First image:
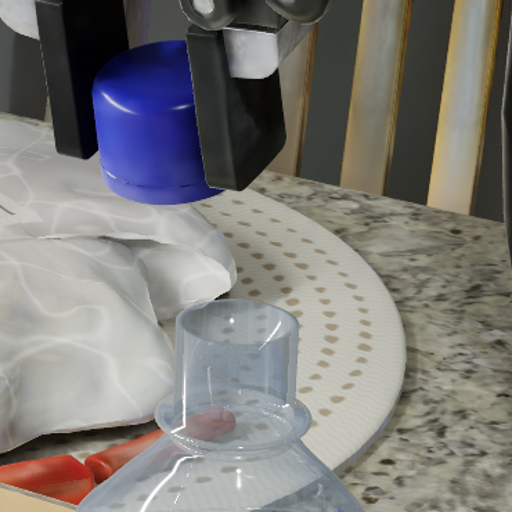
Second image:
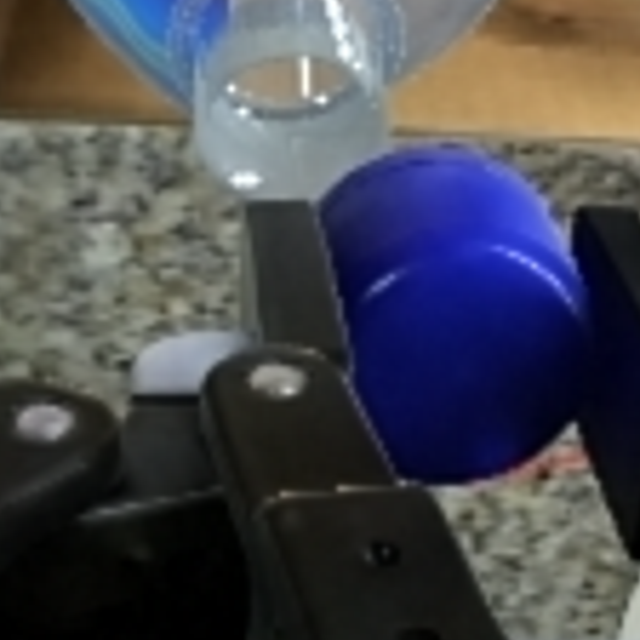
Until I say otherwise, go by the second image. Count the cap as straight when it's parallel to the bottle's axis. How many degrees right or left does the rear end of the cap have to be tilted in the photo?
4° left.
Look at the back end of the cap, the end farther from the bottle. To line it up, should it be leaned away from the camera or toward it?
Away
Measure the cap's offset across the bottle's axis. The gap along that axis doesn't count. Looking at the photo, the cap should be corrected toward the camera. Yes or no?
No
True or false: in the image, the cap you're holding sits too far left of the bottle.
False
